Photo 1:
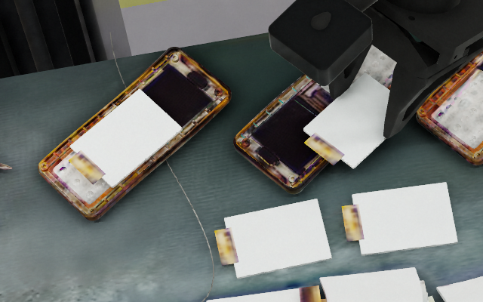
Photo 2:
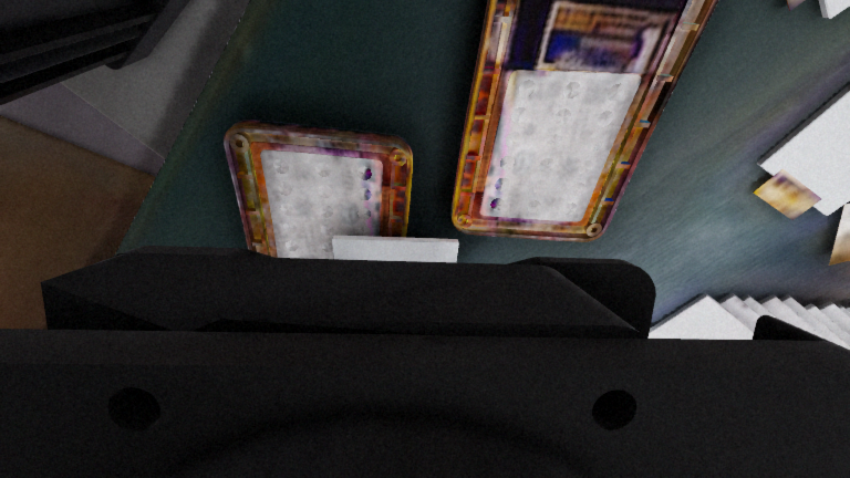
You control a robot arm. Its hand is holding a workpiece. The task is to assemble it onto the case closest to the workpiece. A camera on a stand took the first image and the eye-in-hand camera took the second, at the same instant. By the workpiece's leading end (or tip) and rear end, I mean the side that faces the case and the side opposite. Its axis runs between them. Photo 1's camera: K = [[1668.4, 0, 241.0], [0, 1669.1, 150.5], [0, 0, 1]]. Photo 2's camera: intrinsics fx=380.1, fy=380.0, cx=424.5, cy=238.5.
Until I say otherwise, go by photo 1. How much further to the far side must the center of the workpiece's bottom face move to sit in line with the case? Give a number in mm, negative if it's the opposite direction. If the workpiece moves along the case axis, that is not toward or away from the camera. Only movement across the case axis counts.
17.4
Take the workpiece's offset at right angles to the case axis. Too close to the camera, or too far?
Too close.
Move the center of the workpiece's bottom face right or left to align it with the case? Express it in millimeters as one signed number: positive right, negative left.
-18.2
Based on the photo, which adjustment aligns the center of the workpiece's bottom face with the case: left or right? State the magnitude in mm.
Left, 18.2 mm
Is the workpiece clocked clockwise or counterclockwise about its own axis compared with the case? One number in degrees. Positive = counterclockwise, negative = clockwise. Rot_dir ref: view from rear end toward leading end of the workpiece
2
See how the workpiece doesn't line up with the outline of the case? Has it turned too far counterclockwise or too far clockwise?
counterclockwise
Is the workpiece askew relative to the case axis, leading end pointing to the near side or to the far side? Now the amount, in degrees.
Near side, 3°
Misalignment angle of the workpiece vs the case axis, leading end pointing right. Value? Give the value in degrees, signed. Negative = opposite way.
-4
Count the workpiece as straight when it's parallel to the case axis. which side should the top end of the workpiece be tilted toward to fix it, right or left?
left
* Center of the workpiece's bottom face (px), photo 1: (359, 120)
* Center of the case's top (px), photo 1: (329, 103)
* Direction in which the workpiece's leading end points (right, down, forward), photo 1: [0.01, 0.55, 0.84]
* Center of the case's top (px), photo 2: (328, 287)
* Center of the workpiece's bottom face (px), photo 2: (394, 302)
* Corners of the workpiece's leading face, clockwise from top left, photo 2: (332, 234), (458, 238), (442, 355), (342, 354)
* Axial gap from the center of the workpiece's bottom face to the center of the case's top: 6.7 mm
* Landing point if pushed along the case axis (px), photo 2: (394, 289)
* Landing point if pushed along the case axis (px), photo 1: (359, 126)
